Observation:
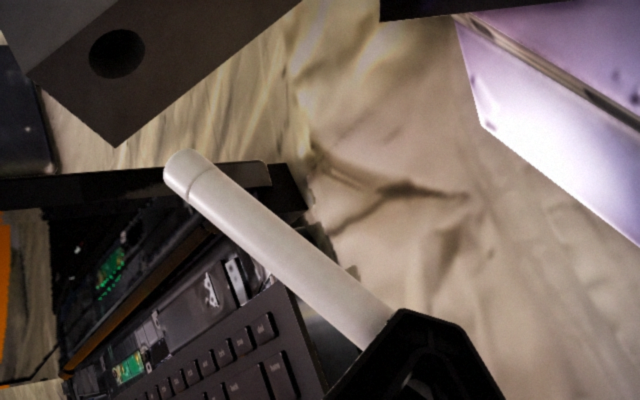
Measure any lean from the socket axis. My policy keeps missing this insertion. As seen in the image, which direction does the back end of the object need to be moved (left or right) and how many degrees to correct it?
Left, 15.0 degrees
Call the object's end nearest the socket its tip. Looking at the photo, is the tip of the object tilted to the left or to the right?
To the left.
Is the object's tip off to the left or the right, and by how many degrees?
The left, 15.0°
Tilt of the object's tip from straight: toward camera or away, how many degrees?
Toward, 6.8°
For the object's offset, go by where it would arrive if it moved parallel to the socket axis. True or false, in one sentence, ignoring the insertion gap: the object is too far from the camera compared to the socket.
True, it is too far from the camera.
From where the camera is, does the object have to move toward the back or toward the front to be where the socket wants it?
front
